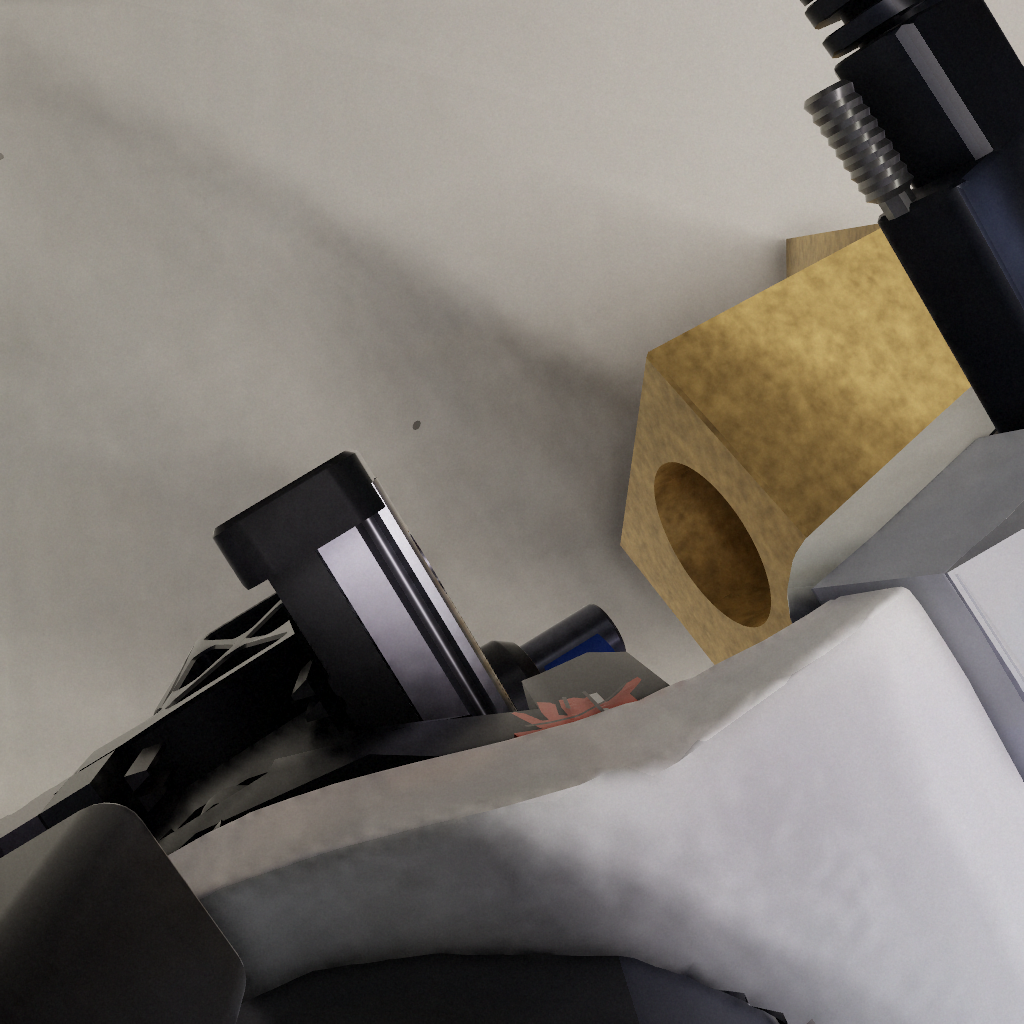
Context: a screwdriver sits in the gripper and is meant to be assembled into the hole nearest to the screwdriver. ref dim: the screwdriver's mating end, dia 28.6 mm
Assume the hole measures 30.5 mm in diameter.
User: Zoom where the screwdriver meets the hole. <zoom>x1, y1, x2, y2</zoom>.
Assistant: <zoom>510, 410, 900, 800</zoom>
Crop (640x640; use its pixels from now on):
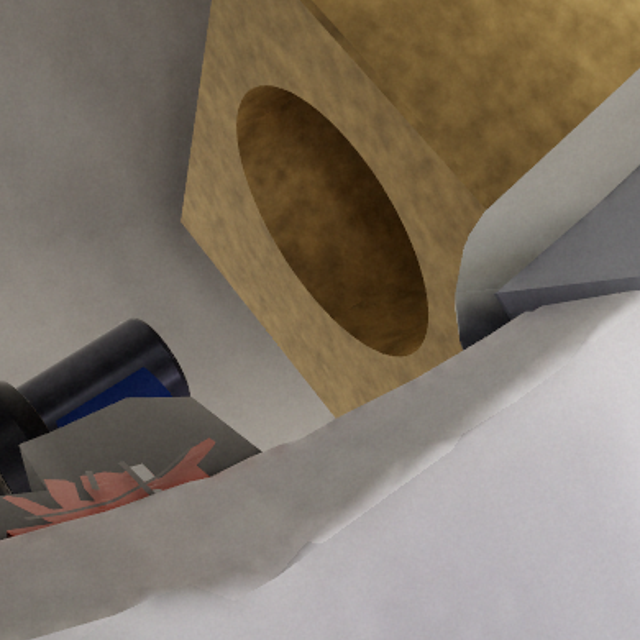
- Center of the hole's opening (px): (327, 222)
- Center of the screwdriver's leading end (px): (160, 361)
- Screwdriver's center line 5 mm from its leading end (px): (117, 387)
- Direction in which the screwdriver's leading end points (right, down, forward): [0.84, -0.48, 0.27]
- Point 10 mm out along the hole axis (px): (246, 271)
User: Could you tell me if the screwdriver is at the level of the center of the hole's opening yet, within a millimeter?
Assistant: No
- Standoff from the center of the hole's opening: 22 mm
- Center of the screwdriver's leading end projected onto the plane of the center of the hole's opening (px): (339, 252)
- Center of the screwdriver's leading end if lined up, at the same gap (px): (146, 331)
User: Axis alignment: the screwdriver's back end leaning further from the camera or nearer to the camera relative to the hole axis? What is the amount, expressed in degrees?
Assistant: Nearer, 1°
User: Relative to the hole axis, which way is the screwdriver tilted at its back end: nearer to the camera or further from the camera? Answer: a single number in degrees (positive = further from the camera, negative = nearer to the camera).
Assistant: -1
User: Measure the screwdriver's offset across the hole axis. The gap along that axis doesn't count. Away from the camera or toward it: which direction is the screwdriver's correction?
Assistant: Toward the camera.
